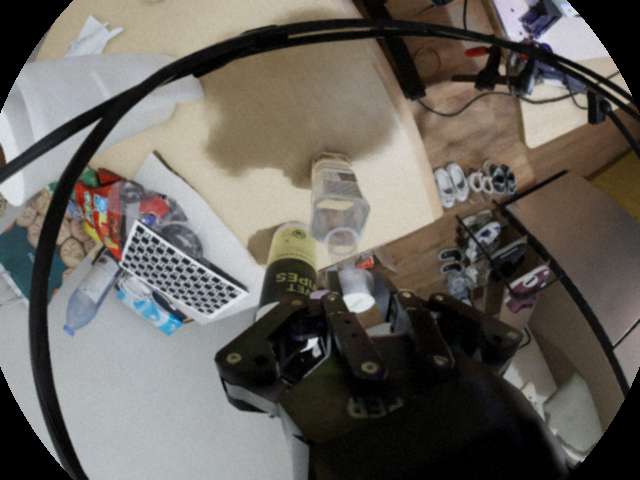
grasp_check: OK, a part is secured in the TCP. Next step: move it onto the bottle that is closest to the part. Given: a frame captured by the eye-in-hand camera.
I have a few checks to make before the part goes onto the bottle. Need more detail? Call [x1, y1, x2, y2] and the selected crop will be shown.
[300, 210, 410, 320]
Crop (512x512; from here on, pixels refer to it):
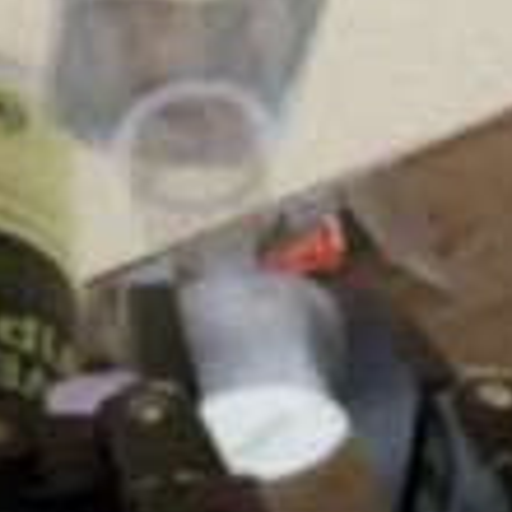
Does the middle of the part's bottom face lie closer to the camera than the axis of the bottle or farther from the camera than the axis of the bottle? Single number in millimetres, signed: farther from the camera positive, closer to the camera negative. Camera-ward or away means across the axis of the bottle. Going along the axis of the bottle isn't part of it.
3.3
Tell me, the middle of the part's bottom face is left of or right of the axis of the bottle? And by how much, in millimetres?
3.2 mm right
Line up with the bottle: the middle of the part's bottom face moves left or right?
left
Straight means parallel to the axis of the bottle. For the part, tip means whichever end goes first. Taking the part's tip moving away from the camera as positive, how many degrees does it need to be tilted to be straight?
7°
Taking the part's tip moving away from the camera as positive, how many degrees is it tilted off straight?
-7°
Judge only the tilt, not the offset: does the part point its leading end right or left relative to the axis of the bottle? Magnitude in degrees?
0°
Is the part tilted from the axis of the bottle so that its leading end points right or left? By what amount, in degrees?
0°
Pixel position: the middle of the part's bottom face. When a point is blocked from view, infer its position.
[240, 328]
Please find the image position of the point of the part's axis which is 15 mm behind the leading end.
[251, 403]
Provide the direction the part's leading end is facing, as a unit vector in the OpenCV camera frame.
[-0.04, -0.69, 0.72]
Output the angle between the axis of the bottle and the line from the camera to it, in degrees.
41
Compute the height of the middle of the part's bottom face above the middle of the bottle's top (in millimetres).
25.7
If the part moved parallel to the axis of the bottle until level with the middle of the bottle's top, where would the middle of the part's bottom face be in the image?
[224, 227]
